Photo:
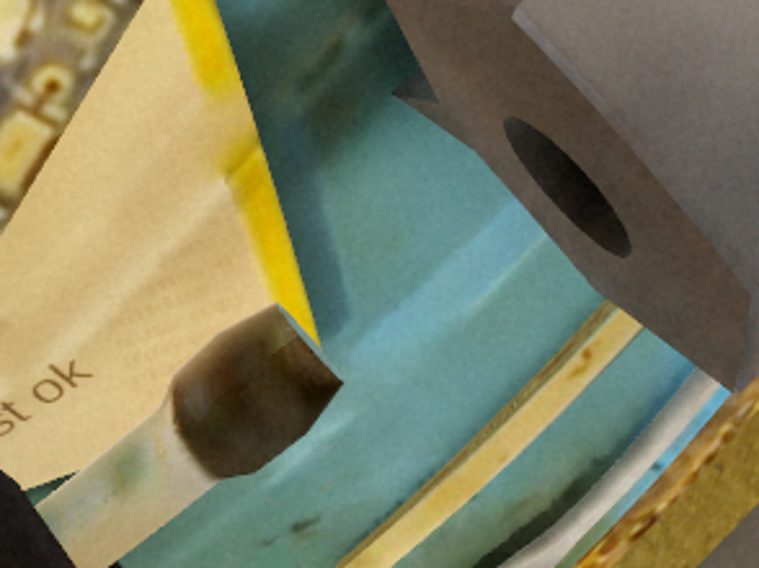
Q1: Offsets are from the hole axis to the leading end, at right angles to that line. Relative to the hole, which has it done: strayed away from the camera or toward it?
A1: away
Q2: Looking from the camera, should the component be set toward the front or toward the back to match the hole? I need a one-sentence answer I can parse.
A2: It should be set toward the front.
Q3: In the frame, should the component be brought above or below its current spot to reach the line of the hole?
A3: Below
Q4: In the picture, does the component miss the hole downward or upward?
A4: It misses upward in the picture.
